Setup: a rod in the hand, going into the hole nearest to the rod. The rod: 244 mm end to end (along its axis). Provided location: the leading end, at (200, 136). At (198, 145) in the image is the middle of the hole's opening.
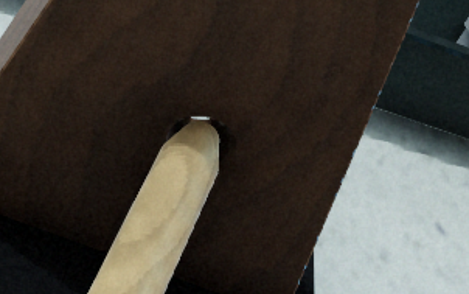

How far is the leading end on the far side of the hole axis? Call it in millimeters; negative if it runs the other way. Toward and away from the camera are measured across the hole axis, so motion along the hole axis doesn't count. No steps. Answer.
-3.1

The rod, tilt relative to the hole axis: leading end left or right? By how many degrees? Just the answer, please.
Right, 13.2°

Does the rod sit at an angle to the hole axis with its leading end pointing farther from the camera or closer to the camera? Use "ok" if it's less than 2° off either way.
Farther

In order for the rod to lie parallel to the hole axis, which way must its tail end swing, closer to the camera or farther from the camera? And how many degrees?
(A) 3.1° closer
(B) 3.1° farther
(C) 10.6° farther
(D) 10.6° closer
B
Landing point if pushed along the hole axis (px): (201, 127)
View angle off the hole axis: 39.3°
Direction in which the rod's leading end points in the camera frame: [0.27, -0.52, 0.81]
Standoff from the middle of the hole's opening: 2.0 mm
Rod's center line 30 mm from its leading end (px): (133, 279)
